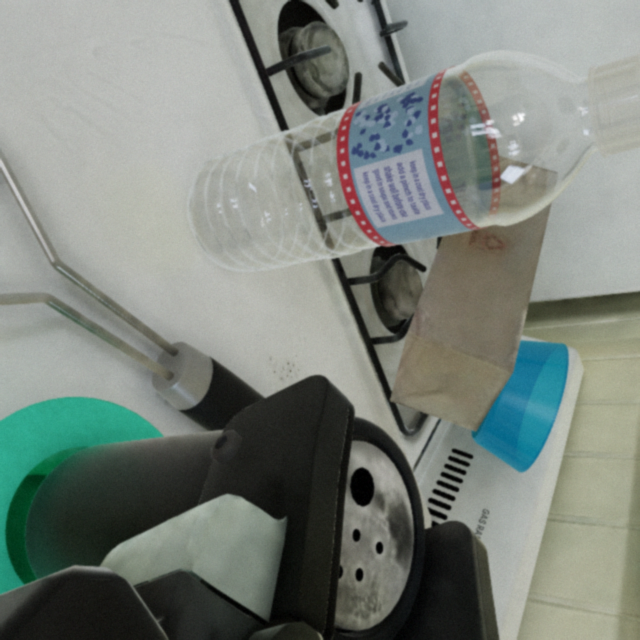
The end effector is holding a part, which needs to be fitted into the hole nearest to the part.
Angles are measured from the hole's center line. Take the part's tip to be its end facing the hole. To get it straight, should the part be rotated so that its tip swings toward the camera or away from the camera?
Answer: Toward the camera
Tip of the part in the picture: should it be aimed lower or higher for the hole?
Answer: lower
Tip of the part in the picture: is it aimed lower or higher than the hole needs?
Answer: higher
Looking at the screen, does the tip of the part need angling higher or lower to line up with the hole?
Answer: Lower
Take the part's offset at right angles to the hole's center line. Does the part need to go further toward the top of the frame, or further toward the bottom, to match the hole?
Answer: Further toward the top
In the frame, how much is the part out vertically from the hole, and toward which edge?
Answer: 1.2 mm, toward the bottom edge
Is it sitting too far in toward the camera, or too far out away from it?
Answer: Too far out away from it
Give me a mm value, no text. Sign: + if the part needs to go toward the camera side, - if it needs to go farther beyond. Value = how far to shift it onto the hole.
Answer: 1.4
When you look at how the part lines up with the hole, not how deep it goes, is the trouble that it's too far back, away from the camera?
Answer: Yes
